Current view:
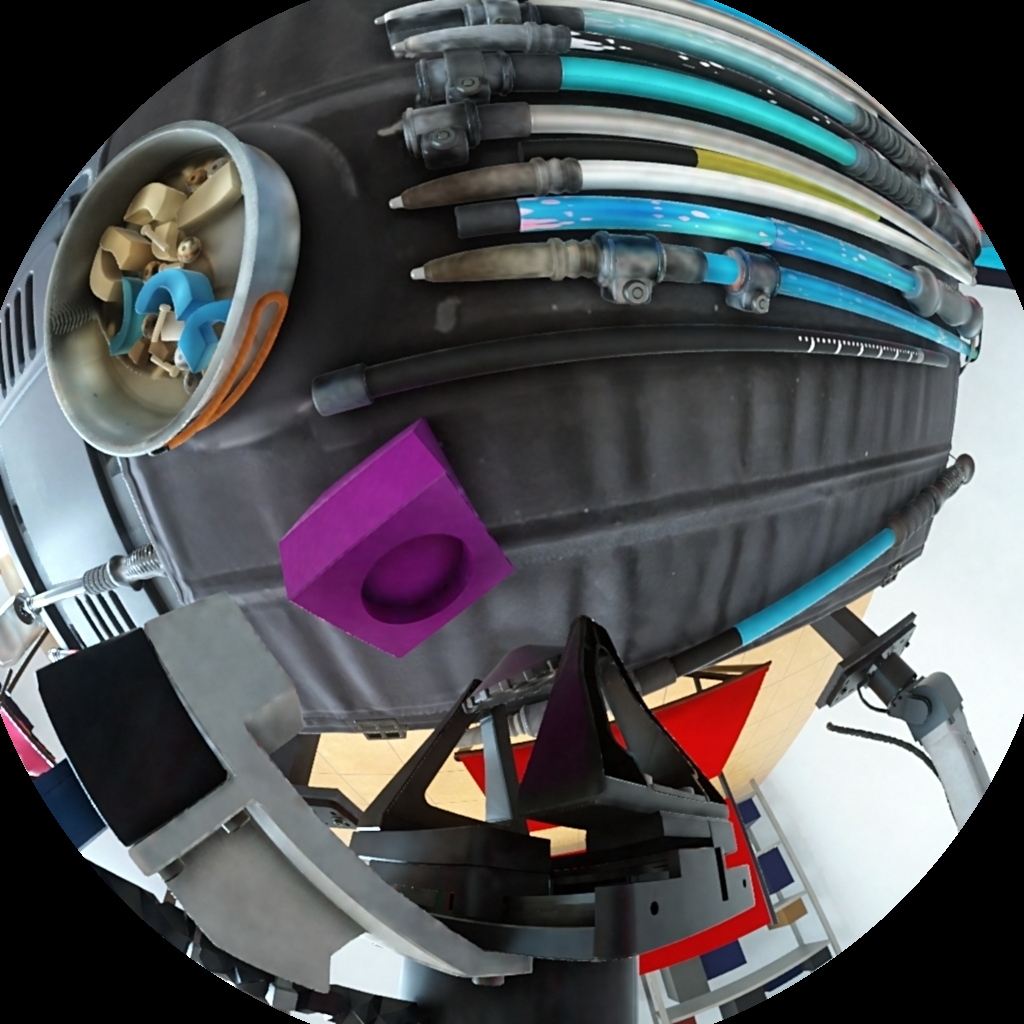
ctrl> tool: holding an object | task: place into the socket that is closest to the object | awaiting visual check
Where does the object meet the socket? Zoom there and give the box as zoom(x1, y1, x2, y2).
zoom(240, 370, 610, 740)
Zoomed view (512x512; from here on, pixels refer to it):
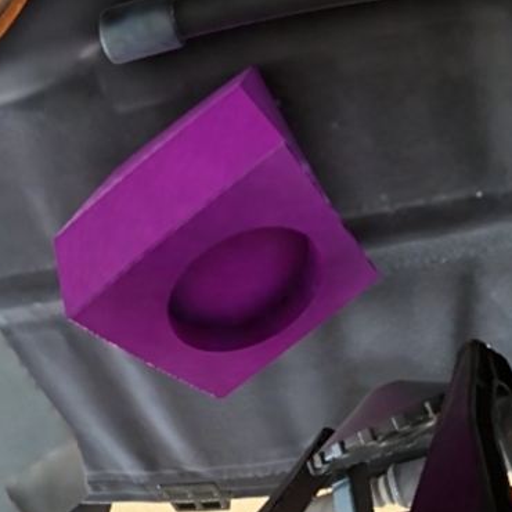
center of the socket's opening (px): x=248, y=295
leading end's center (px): x=385, y=388
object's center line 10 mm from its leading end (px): x=400, y=421
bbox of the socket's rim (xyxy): [167, 227, 323, 352]
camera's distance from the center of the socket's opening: 13.7 cm
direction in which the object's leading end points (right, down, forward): [-0.39, -0.77, 0.51]
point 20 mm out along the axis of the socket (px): x=282, y=352
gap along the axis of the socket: 31 mm
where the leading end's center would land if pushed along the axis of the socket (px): x=330, y=312
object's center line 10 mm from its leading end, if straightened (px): x=406, y=416
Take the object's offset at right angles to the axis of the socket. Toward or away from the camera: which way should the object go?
Toward the camera
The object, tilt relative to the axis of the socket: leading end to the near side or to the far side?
near side
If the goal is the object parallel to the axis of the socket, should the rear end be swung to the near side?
yes
